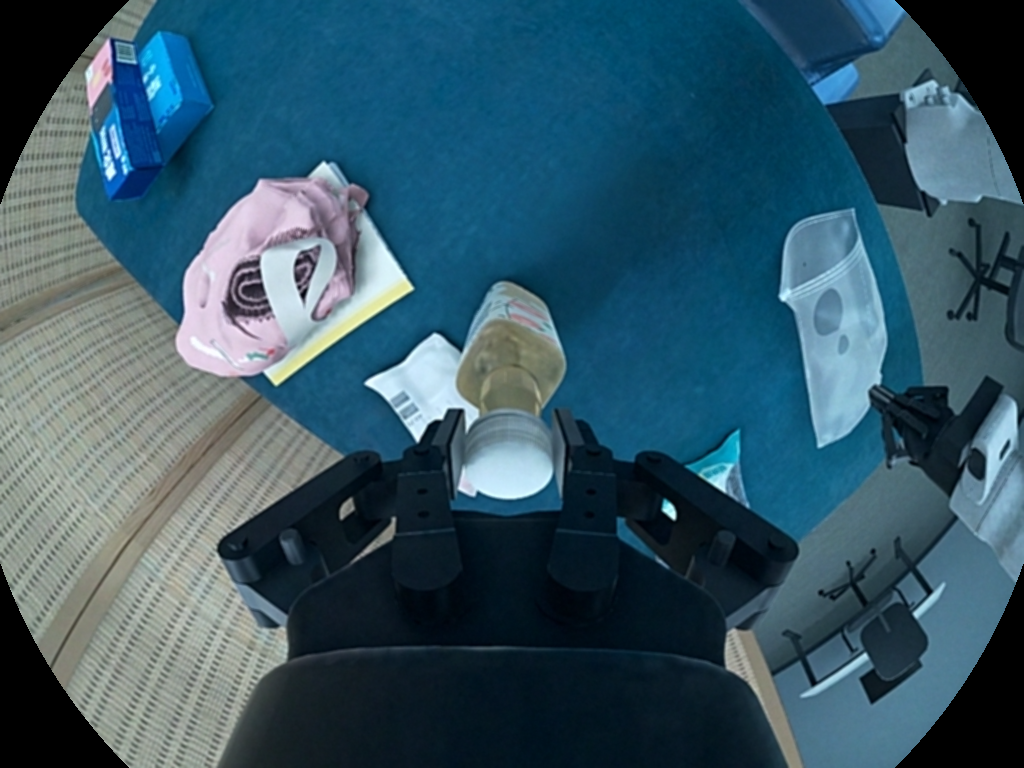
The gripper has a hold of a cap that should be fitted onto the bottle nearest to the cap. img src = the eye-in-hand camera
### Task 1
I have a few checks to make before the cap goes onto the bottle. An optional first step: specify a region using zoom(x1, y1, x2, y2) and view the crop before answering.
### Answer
zoom(420, 330, 590, 500)
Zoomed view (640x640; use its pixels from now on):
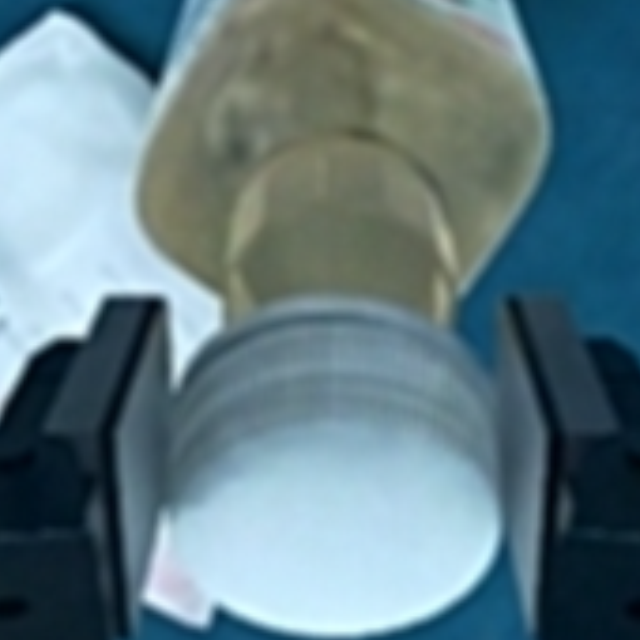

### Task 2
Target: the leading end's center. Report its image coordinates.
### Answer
[334, 419]

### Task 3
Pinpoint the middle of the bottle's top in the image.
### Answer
[339, 307]

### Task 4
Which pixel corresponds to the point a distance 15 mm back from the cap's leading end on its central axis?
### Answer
[333, 514]

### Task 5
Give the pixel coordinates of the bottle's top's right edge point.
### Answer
[458, 306]

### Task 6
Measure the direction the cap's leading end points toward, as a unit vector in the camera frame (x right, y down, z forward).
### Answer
[0.00, -0.58, 0.82]

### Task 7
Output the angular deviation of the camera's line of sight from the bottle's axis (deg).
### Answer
30°

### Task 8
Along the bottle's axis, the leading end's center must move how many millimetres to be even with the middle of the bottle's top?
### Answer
28.8 mm

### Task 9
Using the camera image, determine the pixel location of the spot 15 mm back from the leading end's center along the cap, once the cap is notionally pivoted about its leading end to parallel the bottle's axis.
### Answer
[333, 497]

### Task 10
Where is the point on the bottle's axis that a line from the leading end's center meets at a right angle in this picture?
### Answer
[339, 429]

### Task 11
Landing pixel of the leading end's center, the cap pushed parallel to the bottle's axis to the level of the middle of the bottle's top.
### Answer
[334, 297]

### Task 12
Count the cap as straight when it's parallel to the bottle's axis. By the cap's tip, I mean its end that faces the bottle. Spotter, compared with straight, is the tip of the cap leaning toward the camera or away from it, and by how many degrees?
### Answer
Toward the camera, 10°

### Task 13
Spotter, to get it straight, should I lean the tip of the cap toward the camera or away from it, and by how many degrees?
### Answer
Away from the camera, 10°

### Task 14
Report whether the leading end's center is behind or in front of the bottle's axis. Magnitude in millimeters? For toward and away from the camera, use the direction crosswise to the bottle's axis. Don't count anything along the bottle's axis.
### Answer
In front, 1.5 mm

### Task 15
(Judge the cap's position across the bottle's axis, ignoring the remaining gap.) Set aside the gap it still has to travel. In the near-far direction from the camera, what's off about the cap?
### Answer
It's too near the camera.
